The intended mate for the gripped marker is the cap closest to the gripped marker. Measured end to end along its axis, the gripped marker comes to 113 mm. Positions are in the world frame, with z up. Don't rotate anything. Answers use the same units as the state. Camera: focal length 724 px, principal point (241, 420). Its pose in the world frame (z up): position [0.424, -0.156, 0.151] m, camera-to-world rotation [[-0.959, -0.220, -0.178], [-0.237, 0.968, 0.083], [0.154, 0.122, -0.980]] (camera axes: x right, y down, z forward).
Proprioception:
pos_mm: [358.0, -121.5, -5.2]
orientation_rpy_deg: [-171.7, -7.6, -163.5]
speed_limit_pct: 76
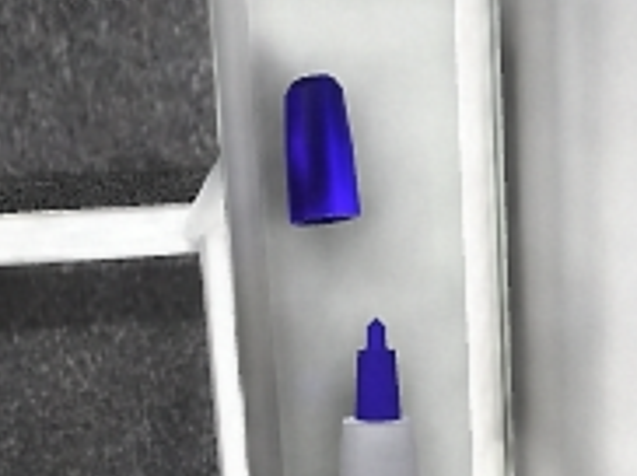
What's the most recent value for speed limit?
76%
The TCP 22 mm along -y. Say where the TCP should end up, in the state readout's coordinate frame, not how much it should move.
[358.0, -143.5, -5.2]
